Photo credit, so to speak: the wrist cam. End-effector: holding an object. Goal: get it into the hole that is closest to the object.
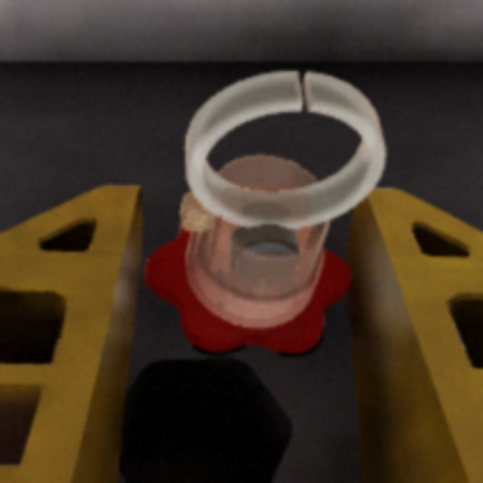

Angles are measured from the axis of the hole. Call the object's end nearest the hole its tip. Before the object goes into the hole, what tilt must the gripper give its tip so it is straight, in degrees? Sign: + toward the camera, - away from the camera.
-5°
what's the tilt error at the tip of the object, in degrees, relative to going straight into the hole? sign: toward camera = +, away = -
+5°
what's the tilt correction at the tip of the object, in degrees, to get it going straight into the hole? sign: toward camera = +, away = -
-5°
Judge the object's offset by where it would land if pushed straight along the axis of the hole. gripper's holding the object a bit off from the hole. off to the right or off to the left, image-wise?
to the right
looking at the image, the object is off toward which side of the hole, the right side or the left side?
the right side
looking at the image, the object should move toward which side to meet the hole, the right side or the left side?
the left side
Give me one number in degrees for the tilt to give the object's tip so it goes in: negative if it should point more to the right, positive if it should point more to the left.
-4°
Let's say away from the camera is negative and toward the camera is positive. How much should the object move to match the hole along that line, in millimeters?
+7 mm
